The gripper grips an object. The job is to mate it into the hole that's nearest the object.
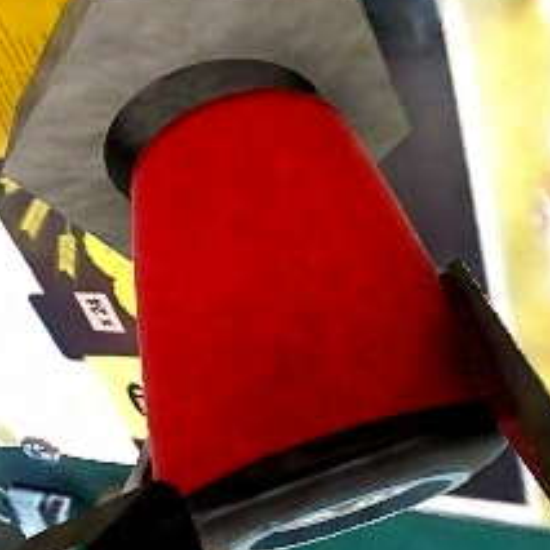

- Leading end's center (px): (244, 171)
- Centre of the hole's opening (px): (221, 151)
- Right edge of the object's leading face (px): (351, 141)
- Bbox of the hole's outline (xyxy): [103, 58, 330, 221]
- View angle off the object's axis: 53.0 degrees
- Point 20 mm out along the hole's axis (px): (231, 197)
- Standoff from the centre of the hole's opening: 10.0 mm
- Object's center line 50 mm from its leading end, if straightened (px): (284, 320)
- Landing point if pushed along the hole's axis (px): (239, 148)

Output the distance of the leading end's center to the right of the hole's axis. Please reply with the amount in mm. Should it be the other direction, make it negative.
6.2

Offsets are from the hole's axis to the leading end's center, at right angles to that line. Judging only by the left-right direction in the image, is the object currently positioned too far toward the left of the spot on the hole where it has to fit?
No

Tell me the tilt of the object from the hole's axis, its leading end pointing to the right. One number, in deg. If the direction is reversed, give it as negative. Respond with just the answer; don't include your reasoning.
-1.9

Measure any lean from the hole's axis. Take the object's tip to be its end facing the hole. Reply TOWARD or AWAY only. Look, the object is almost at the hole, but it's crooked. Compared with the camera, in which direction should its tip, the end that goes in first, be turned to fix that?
AWAY

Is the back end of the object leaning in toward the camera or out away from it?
away
